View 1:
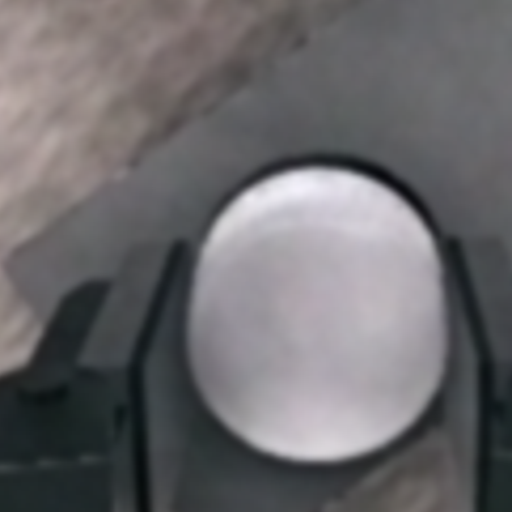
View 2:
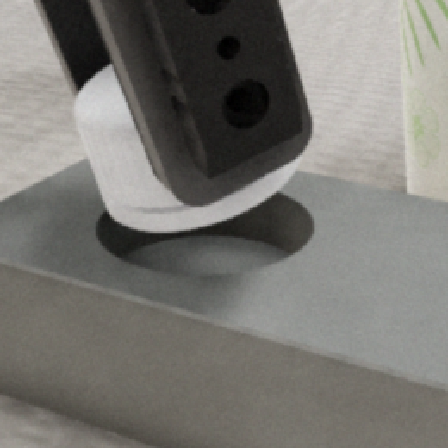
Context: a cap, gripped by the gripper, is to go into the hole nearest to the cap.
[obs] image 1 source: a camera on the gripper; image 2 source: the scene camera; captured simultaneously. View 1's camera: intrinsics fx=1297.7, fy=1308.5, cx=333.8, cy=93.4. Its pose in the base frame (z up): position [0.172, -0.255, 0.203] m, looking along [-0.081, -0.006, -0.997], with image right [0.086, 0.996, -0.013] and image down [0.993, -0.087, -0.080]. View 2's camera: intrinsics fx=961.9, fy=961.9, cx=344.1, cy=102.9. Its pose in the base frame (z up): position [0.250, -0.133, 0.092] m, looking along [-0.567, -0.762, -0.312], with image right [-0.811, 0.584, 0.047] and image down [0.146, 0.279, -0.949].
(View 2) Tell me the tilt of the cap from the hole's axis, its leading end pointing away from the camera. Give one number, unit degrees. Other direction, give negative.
7

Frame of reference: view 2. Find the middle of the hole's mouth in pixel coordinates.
(206, 223)

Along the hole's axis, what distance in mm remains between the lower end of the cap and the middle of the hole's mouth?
8.8 mm

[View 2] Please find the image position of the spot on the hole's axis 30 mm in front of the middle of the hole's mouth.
(207, 44)

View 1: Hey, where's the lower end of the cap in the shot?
(319, 287)

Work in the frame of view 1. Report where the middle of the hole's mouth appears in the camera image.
(322, 280)

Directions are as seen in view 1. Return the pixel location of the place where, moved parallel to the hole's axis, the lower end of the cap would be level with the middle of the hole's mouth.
(321, 283)

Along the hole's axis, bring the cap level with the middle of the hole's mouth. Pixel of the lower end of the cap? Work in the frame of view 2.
(204, 223)

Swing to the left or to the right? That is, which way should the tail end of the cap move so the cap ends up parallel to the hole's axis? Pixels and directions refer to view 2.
Right

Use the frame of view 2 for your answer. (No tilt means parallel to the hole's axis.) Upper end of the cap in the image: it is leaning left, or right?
left

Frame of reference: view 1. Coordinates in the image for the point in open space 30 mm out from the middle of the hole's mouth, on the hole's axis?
(316, 296)

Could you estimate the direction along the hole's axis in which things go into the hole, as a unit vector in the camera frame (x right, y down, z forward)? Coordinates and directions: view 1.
[0.01, 0.08, 1.00]

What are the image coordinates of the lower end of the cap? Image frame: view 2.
(204, 172)
